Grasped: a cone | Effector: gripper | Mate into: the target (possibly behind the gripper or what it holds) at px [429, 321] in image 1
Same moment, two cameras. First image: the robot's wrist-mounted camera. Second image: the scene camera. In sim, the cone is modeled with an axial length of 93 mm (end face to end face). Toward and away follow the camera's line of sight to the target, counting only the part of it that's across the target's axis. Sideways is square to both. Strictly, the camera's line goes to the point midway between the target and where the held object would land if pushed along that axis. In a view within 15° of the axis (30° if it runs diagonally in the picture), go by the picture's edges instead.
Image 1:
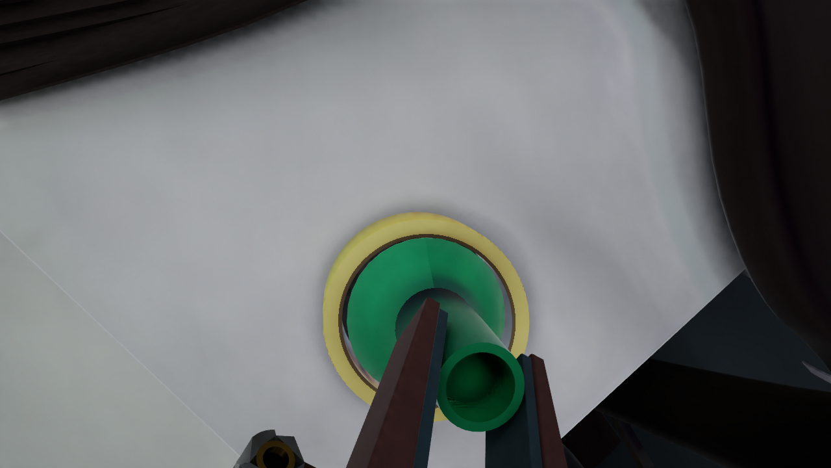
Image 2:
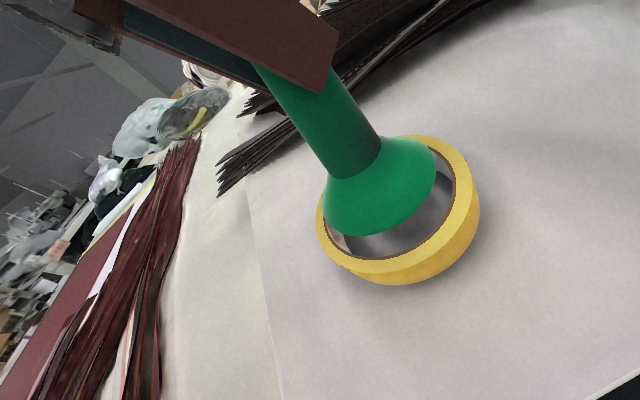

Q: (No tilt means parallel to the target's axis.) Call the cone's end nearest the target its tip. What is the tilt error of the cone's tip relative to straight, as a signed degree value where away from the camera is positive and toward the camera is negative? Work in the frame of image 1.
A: +2°
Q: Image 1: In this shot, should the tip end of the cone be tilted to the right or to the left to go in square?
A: It should be tilted to the right.
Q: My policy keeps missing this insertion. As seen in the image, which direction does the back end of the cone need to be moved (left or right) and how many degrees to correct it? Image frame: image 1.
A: Left, 2 degrees
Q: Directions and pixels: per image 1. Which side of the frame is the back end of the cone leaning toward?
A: Right
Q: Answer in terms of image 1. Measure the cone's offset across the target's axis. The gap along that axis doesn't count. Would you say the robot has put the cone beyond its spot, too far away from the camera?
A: No
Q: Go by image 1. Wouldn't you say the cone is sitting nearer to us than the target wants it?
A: Yes
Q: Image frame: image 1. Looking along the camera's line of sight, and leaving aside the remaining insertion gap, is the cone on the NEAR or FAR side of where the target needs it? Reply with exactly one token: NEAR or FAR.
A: NEAR
